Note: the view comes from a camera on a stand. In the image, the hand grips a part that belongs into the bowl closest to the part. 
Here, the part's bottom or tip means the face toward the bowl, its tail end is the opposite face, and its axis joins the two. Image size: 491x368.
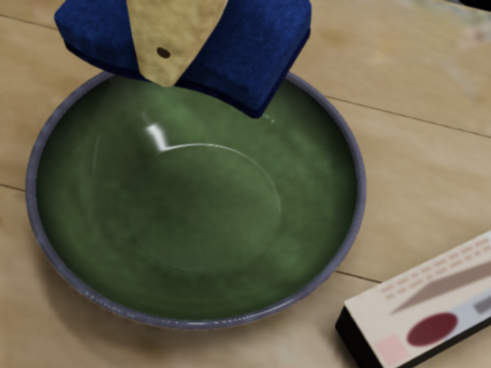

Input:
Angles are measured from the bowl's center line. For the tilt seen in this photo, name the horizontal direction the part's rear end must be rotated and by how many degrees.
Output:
Right, 6°
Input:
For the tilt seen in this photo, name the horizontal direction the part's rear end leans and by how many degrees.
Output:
Left, 6°
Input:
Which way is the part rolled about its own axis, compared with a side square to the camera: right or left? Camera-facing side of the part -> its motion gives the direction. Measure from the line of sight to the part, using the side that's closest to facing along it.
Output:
left
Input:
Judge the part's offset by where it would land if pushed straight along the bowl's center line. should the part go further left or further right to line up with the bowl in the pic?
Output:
further right
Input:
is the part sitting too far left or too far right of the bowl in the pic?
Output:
too far left
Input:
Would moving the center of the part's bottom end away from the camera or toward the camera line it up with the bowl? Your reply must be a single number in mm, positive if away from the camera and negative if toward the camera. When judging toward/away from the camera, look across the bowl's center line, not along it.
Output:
-24.4
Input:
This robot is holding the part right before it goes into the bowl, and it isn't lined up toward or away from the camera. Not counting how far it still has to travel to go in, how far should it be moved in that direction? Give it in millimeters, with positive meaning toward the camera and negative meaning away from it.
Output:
+24.4 mm
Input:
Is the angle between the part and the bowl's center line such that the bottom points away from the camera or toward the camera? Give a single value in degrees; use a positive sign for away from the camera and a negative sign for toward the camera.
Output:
3
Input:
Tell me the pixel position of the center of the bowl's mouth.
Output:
(201, 168)
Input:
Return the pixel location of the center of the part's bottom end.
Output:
(189, 40)
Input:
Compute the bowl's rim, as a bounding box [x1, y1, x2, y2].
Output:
[32, 51, 359, 320]
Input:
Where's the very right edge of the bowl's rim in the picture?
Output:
(359, 164)
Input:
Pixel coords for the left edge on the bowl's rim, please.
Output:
(32, 171)
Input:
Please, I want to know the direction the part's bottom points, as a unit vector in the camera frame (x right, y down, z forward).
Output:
[-0.01, 0.47, 0.88]
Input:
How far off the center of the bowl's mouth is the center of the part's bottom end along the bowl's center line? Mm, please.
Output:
82.5 mm
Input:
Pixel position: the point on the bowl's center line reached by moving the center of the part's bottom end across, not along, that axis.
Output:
(199, 74)
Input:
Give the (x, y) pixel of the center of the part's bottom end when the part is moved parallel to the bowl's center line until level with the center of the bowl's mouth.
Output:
(193, 137)
